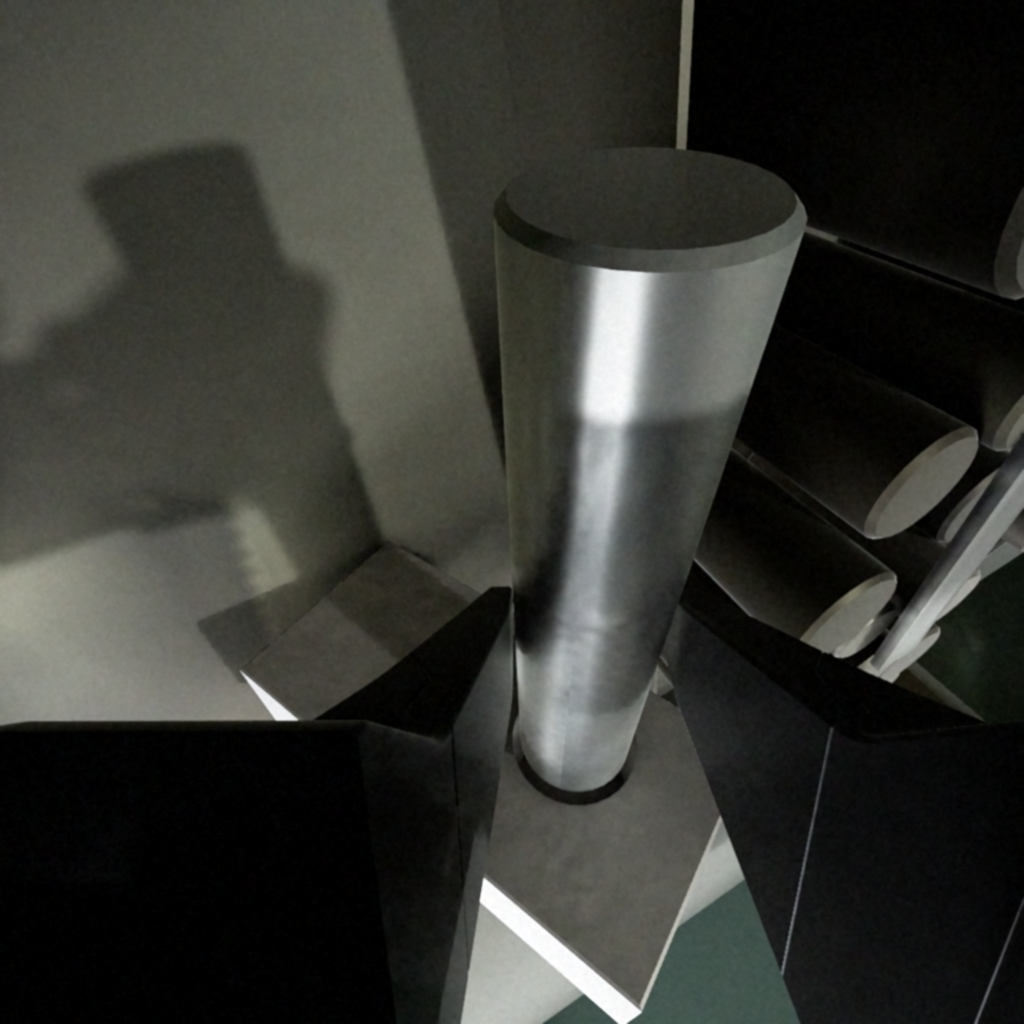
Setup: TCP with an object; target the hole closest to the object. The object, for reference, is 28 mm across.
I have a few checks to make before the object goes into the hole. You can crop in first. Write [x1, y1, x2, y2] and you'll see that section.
[340, 400, 820, 880]
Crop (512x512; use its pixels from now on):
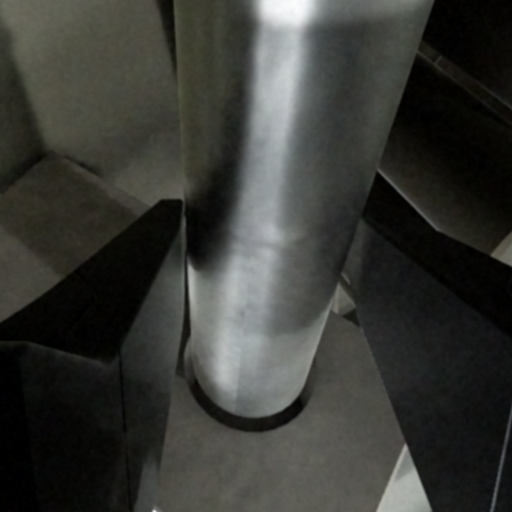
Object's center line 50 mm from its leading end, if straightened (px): [260, 242]
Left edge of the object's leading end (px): [193, 349]

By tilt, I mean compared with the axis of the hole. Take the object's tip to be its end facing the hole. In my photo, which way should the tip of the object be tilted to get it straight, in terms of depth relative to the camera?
Toward the camera
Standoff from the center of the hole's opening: 1.5 mm

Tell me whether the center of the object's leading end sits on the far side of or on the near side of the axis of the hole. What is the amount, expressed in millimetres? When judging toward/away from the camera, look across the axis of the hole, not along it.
Far side, 0.3 mm
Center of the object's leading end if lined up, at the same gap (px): [250, 359]
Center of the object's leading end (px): [249, 357]
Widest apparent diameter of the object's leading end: 119 px
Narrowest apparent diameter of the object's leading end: 111 px
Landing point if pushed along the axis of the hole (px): [249, 360]
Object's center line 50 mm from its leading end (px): [263, 254]

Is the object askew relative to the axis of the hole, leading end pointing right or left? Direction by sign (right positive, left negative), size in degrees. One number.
-0.8

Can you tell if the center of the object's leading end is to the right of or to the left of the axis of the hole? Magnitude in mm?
Left, 0.1 mm
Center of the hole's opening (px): [249, 361]
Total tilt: 3.0°
